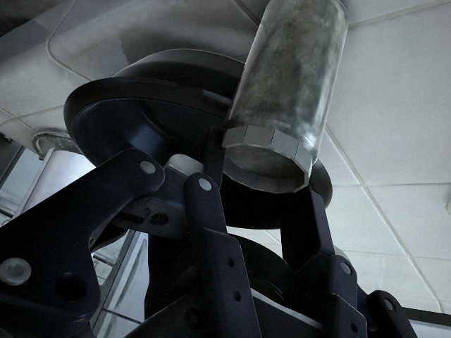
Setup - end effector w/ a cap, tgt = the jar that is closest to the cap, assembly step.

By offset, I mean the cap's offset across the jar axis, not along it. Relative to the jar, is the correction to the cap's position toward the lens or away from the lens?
Toward the lens
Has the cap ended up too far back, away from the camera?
Yes
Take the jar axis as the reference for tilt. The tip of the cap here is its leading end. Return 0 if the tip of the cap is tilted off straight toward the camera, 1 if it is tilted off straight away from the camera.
1
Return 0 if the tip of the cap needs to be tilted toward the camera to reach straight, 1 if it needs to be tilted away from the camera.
0
